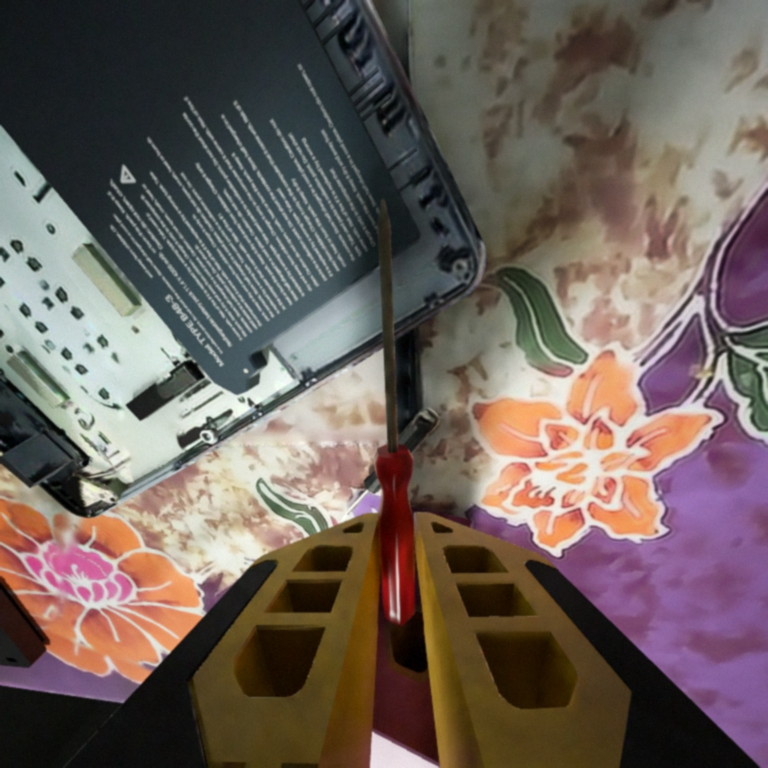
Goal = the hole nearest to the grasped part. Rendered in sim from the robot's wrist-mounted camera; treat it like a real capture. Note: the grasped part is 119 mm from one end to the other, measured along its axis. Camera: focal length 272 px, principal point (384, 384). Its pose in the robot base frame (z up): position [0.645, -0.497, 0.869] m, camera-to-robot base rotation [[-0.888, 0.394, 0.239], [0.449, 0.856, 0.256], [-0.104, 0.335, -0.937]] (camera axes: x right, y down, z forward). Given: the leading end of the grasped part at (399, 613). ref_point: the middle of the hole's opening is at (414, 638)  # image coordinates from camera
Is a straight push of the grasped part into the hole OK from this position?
No. Swing the grasped part's rear end 6° toward the camera, pivoting on its leading end. Move the grasped part 4 mm right and 3 mm toward the camera. Then slide it straight in.
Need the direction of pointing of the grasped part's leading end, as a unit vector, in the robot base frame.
[0.40, 0.91, 0.10]
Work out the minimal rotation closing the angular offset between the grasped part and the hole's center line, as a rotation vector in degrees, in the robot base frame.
[-5, 2, 1]
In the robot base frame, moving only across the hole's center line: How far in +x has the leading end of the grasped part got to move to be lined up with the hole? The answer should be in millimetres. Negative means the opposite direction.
-4
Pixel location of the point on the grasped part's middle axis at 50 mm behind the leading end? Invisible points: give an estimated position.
(393, 476)
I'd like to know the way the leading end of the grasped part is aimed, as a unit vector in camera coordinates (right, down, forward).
[0.04, 0.97, 0.24]
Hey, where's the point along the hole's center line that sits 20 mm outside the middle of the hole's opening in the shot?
(412, 595)
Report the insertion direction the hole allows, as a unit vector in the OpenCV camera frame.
[0.07, 0.94, 0.33]
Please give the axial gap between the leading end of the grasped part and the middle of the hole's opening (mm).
7 mm
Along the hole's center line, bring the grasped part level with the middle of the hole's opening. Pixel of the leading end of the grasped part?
(400, 627)
